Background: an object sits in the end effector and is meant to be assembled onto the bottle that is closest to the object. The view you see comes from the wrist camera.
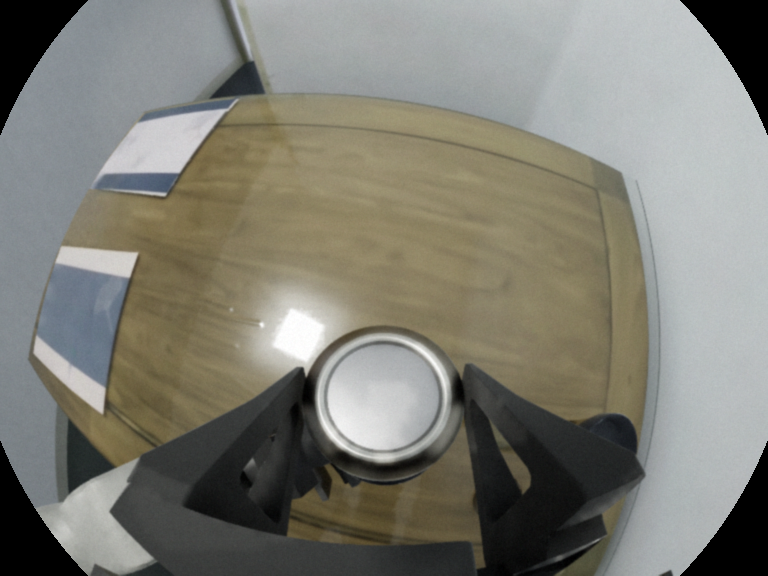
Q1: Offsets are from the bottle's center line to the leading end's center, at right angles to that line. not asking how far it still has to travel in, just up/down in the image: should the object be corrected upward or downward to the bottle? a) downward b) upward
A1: a
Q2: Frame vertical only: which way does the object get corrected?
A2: Toward the bottom
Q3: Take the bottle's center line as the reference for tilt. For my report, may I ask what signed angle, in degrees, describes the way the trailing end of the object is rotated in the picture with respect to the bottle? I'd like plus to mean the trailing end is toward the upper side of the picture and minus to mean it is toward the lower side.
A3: +17°
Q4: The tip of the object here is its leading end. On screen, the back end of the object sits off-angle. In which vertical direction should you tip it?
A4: Down
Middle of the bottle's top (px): (385, 430)
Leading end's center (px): (383, 401)
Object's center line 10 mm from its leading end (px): (383, 396)
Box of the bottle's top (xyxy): [325, 371, 445, 485]
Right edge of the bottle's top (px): (446, 428)
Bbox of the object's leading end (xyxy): [304, 331, 461, 481]
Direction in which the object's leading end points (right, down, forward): [0.00, 0.58, 0.82]
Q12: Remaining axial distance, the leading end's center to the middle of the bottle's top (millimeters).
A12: Can't tell exactly when looking along the axis: roughly 16 to 31 mm. A look from the side would help.
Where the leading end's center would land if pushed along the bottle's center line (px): (384, 398)
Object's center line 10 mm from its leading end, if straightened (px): (382, 403)
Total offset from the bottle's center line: 16.3 mm
